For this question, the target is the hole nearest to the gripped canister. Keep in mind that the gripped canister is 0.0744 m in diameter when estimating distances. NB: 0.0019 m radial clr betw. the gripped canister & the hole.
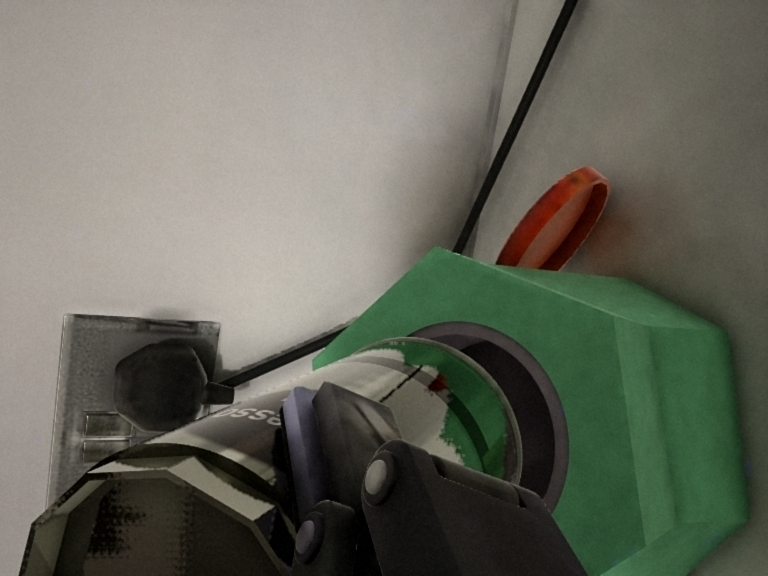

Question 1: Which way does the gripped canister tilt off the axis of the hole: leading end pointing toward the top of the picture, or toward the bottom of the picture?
up
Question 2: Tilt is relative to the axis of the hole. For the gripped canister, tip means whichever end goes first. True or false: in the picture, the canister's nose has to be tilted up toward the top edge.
False
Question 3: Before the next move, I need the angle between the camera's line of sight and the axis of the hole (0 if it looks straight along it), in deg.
27.7
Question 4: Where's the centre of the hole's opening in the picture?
[453, 439]
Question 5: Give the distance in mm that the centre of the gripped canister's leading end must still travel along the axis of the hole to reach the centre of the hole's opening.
27.3 mm
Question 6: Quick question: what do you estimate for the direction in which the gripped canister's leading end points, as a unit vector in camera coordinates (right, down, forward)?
[0.38, -0.09, 0.92]
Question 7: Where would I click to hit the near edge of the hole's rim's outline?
[553, 427]
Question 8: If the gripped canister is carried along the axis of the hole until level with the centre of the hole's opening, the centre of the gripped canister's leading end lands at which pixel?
[451, 440]
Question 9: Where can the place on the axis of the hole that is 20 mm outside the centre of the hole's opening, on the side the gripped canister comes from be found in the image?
[426, 442]
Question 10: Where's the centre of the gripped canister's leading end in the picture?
[414, 444]
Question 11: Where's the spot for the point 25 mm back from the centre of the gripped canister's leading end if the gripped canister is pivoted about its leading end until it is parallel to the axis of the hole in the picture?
[373, 449]
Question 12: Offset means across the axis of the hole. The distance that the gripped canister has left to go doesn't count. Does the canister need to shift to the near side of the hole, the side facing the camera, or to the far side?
near
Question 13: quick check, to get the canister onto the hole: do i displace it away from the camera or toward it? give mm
toward the camera, 0.7 mm
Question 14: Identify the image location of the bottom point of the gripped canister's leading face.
[437, 550]
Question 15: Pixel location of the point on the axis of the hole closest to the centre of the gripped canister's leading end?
[416, 444]
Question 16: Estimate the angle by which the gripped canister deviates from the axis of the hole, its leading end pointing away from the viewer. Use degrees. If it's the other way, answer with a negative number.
8.0
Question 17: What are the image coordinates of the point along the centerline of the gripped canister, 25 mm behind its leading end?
[386, 467]
